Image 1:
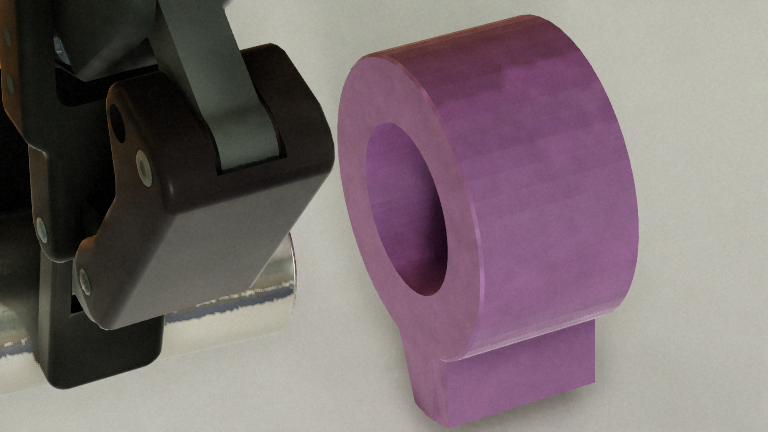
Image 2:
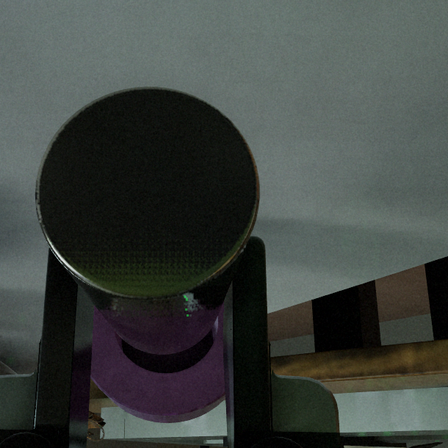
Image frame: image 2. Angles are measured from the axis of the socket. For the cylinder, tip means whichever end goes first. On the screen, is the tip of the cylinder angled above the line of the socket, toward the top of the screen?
Yes
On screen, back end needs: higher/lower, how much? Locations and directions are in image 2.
Higher, 5°
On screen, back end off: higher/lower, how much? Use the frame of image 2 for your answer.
Lower, 5°
